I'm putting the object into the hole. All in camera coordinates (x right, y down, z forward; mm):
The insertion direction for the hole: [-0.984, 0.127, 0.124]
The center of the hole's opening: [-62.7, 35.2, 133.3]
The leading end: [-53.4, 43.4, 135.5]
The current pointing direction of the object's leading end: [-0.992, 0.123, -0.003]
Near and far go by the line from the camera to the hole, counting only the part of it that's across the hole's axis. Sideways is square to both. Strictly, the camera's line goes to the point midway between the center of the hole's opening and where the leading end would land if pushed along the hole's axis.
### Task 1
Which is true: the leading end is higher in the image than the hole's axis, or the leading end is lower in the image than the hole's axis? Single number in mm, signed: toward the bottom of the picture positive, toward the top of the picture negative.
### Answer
8.2

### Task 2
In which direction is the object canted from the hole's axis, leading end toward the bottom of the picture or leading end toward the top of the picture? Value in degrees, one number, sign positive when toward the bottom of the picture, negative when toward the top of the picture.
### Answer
1

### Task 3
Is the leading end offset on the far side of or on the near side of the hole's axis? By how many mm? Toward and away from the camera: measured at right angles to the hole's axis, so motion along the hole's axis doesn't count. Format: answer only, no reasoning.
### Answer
far side, 5.4 mm

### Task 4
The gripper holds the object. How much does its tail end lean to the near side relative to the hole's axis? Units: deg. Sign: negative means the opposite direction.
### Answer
-7
